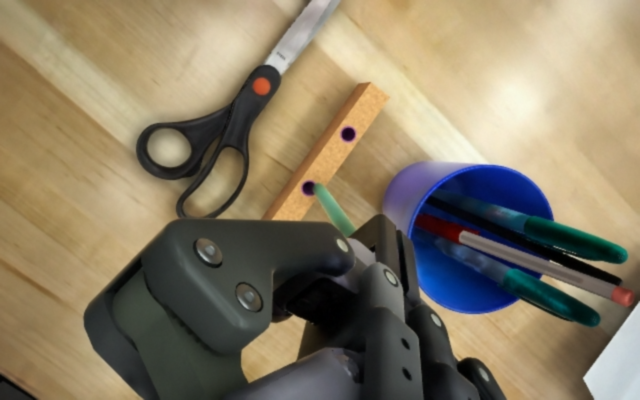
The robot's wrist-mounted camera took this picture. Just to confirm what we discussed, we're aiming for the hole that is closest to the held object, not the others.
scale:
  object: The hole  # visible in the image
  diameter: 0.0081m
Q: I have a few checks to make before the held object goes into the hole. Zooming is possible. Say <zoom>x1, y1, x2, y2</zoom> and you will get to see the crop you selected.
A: <zoom>260, 140, 360, 240</zoom>
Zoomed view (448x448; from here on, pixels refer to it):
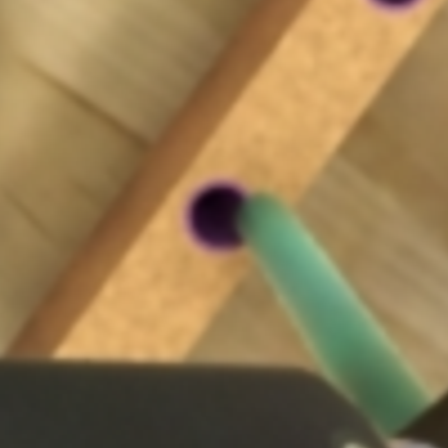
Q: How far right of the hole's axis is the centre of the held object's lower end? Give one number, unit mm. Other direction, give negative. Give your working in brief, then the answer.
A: Leading end at (261, 217), hole at (220, 216)
Gap along the axis ≈ 2.7 mm
Pushed straight in, it lands at (259, 213)
Its miss has a component of 39.0 px right
Scale that way ≈ 7.37 px/mm
Offset = 39.0 / 7.37 = 5.3 mm
Final answer: 5.3
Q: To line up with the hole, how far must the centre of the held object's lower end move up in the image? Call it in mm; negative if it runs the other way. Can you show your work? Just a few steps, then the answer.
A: Leading end at (261, 217), hole at (220, 216)
Gap along the axis ≈ 2.7 mm
Pushed straight in, it lands at (259, 213)
Its miss has a component of 1.7 px up in the image
Scale that way ≈ 7.3 px/mm
Offset = 1.7 / 7.3 = 0.2 mm
Final answer: -0.2
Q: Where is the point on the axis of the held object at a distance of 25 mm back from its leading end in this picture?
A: (286, 253)
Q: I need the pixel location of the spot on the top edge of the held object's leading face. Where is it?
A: (261, 190)
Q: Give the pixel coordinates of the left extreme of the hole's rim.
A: (190, 217)
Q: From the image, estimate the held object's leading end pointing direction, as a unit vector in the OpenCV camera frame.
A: [-0.13, -0.20, 0.97]
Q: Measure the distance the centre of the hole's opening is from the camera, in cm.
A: 31.5 cm
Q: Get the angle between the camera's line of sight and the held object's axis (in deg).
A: 12
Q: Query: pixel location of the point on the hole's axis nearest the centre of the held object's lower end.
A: (222, 219)
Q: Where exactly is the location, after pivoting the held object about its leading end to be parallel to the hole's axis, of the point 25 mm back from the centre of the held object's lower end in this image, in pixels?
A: (285, 252)
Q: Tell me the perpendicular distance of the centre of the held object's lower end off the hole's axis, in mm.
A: 5.3
